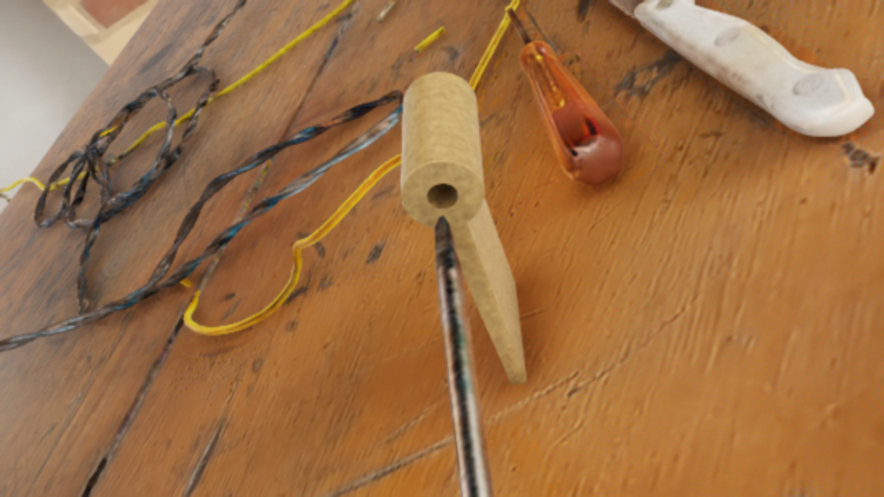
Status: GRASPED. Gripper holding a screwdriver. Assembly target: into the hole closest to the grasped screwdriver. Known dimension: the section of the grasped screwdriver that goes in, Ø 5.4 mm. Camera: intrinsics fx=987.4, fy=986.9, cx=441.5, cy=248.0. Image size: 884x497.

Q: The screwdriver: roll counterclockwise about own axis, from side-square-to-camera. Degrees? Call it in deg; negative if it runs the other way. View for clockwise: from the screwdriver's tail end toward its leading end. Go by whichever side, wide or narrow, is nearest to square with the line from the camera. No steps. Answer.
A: +12

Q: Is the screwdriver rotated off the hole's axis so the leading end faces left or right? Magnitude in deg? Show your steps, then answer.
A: Leading end at [442, 217]
50 mm back along its center line: [464, 389]
If it were straight, that would be at [446, 384]
The difference has a component of 17.5 px right
At about 5.57 px/mm, that's 17.5 / 5.57 = 3.1 mm
Its tail end leans asin(3.1 / 50) = 4° that way, so its leading end points left
=> Left, 4 degrees

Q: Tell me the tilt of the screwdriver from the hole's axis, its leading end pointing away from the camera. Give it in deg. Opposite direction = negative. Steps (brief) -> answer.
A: Leading end at [442, 217]
50 mm back along its center line: [464, 389]
If it were straight, that would be at [446, 384]
The difference has a component of 5.2 px away from the camera
At about 3.85 px/mm, that's 5.2 / 3.85 = 1.4 mm
Its tail end leans asin(1.4 / 50) = 2° that way, so its leading end points toward the camera
=> -2
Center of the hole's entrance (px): [442, 196]
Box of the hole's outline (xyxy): [427, 183, 458, 208]
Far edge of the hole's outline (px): [443, 208]
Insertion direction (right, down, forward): [-0.02, -0.63, 0.78]
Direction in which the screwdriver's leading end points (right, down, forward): [-0.08, -0.64, 0.76]
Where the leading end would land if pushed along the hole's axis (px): [441, 196]
